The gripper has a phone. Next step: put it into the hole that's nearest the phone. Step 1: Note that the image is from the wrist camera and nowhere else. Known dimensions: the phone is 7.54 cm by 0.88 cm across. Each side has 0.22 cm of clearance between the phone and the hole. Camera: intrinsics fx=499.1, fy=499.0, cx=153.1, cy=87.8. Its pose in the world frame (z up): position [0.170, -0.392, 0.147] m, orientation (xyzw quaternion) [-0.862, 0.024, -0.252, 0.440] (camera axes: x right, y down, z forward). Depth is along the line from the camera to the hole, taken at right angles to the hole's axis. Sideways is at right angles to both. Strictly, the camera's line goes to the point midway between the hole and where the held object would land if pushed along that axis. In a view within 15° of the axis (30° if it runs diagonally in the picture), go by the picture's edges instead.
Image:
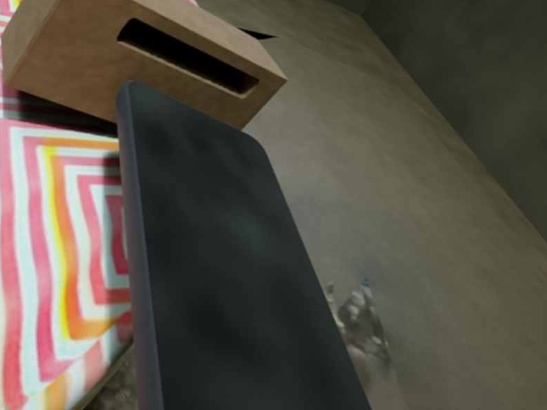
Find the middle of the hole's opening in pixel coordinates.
(193, 62)
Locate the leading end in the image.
(192, 114)
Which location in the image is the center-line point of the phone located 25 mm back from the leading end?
(202, 154)
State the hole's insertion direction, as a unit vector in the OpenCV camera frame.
[-0.26, -0.61, 0.75]
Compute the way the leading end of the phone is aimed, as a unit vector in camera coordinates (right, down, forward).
[-0.10, -0.58, 0.80]
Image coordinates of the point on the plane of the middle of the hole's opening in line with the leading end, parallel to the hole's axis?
(177, 85)
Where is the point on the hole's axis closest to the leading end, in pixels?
(209, 91)
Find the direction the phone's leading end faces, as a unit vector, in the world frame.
[0.17, 0.99, 0.02]
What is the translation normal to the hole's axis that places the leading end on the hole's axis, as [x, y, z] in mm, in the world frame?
[1.7, 0.0, 13.7]
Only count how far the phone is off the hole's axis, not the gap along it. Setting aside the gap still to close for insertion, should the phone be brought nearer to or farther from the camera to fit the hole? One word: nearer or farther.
nearer
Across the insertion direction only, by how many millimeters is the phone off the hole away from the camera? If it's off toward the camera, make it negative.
+7.7 mm
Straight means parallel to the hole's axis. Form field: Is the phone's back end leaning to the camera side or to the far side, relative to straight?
The back end leans 7° to the camera side.
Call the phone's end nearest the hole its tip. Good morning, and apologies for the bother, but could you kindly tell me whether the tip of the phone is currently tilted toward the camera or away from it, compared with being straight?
Away
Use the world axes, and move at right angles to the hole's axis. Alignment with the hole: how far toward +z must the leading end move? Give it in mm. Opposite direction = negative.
+13.7
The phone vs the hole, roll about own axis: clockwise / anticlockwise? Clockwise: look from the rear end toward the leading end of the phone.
anticlockwise
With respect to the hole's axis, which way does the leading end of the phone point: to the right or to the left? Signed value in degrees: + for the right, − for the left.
+7
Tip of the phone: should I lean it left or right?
Left.
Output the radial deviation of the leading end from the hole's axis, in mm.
13.8 mm
